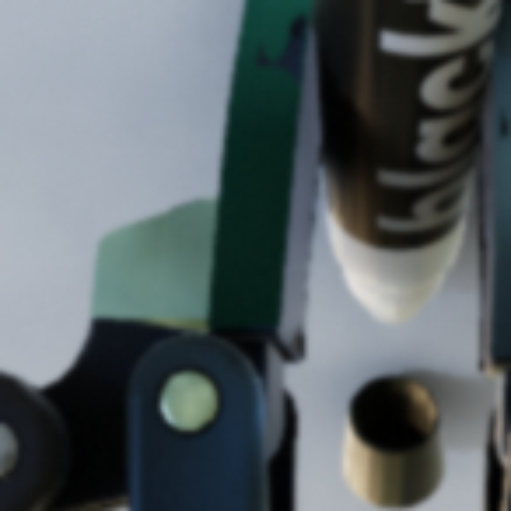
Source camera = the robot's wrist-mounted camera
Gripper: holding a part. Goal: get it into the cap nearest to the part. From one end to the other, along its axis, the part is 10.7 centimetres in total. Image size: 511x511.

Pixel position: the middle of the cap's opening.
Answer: [394, 413]

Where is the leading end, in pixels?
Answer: [392, 300]

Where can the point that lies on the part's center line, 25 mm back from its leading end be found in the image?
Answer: [396, 205]

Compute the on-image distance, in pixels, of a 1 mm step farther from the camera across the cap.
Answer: 5.0

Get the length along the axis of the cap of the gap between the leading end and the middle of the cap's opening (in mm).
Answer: 32.7

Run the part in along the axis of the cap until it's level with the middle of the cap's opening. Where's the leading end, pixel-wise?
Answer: [392, 402]

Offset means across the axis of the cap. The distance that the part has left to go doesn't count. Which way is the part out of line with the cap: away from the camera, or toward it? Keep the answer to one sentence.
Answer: It is out of line away from the camera.

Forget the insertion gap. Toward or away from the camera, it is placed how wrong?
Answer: Too far away from the camera

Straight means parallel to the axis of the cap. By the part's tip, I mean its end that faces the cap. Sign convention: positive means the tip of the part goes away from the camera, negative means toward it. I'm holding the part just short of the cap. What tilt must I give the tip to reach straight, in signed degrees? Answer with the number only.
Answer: -5

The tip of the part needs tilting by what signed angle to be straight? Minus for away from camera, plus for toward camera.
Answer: +5°

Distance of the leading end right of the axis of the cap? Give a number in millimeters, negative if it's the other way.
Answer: -0.4

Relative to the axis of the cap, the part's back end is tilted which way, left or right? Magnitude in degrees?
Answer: 1 degree right
